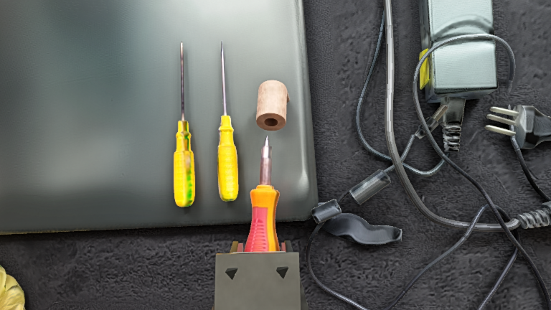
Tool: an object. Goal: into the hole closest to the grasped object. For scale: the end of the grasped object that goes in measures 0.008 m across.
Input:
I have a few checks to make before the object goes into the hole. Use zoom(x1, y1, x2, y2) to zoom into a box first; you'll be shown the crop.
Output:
zoom(230, 100, 330, 200)
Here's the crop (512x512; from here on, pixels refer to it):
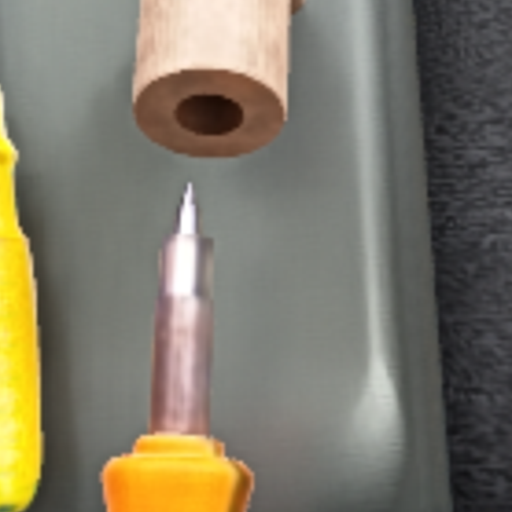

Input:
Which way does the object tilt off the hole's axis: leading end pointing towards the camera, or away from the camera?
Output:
Towards

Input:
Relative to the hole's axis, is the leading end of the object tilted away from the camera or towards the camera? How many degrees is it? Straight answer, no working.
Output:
18 degrees towards

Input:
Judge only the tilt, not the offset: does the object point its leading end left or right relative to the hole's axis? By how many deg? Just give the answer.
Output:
1 degree left

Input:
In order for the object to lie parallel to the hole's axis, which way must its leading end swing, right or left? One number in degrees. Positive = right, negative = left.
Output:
1

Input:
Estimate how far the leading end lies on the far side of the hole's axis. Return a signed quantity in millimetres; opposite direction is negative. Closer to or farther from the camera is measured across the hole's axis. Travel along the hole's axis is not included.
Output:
5

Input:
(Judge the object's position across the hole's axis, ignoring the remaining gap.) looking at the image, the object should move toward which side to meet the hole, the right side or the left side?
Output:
the right side

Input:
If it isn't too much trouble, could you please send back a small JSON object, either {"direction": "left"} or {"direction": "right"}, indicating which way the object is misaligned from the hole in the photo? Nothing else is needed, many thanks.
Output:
{"direction": "left"}

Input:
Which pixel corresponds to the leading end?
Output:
[189, 184]

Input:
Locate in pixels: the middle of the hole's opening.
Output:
[209, 115]

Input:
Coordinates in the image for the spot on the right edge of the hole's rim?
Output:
[244, 117]

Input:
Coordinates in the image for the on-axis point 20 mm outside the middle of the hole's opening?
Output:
[202, 240]

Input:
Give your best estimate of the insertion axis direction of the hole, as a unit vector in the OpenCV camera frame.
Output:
[0.03, -0.86, 0.50]

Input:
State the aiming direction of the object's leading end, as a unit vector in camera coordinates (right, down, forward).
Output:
[0.03, -0.98, 0.21]

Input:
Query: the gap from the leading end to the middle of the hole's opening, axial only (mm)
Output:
8

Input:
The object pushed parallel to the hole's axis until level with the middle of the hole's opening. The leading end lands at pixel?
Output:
[192, 137]
